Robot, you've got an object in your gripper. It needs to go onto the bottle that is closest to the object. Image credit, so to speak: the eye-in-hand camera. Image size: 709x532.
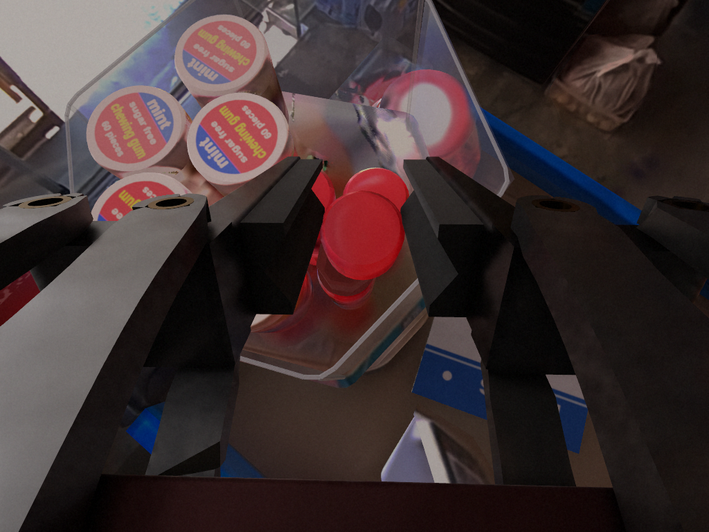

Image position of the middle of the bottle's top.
(344, 259)

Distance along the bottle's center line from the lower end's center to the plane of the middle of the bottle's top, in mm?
Can't tell exactly when looking along the axis: roughly 0 to 15 mm. A side view would help.

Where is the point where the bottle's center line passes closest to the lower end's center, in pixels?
(343, 254)

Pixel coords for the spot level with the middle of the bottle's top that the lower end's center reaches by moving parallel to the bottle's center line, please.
(362, 248)

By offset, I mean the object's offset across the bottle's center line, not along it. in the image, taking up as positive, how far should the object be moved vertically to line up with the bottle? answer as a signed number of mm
-4 mm

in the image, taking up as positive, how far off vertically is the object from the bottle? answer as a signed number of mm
+4 mm

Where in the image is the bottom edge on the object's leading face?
(362, 280)

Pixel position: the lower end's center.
(362, 243)

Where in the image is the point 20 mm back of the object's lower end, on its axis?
(362, 227)
